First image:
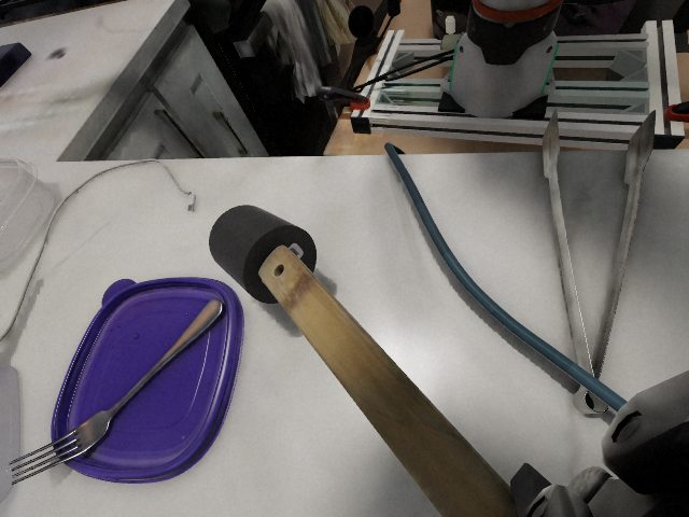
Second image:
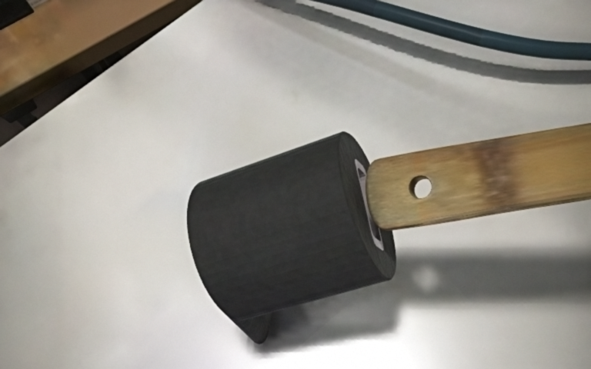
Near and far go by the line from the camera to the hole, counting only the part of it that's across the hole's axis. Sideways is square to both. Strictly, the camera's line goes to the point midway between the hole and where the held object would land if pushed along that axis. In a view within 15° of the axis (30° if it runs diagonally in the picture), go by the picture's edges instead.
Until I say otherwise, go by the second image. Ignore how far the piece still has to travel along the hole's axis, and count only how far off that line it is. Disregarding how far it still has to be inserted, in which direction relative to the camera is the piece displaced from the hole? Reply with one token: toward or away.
toward
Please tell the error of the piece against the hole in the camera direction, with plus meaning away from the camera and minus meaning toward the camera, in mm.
-13.3 mm
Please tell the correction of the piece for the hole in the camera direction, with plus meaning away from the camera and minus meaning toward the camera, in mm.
+13.3 mm
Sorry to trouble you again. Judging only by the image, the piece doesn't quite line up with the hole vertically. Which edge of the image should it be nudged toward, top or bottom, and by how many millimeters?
Bottom, 2.4 mm
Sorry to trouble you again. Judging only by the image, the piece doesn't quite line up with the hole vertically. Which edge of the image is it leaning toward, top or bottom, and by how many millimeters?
Top, 2.4 mm
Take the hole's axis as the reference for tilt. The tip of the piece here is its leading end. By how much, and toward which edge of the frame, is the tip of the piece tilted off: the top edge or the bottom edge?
8° toward the top edge
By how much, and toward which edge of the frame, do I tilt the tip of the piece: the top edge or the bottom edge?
8° toward the bottom edge
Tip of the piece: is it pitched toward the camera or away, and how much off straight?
Away, 3°
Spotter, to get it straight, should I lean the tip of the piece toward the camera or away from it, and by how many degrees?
Toward the camera, 3°
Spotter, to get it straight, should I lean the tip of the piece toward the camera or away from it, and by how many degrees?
Toward the camera, 3°
